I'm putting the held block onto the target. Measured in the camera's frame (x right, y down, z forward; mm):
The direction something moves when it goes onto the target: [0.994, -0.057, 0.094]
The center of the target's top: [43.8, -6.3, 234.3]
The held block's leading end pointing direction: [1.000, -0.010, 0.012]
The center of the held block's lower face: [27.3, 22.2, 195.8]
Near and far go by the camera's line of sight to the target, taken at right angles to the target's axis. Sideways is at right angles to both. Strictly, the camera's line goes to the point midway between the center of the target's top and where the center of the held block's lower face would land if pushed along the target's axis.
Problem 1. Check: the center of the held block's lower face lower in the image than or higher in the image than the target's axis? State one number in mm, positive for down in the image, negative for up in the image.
29

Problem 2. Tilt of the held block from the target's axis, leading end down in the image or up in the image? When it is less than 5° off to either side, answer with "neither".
neither

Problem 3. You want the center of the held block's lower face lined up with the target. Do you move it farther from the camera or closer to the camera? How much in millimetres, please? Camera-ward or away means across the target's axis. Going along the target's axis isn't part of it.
35 mm farther

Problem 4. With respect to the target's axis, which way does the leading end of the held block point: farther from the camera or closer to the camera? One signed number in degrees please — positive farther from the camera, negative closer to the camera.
-5
